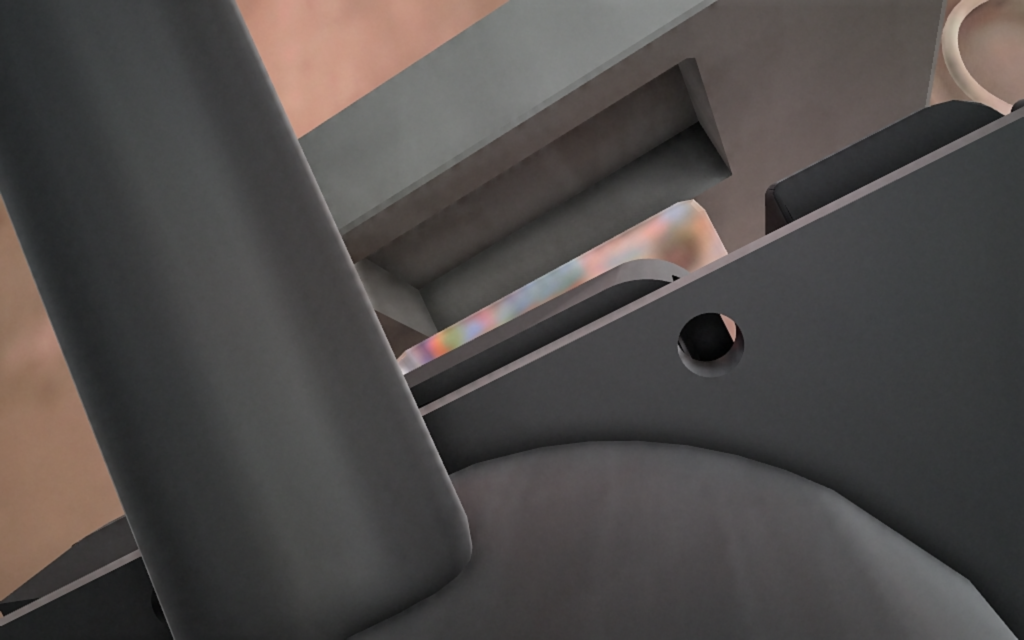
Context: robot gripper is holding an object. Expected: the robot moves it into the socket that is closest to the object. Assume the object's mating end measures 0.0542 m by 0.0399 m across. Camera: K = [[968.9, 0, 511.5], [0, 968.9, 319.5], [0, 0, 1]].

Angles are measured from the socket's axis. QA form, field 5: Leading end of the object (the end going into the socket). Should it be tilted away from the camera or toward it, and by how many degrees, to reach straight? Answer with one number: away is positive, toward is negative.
5°

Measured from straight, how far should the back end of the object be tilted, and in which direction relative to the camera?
5°, toward the camera

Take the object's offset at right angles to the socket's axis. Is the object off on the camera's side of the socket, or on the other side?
the other side
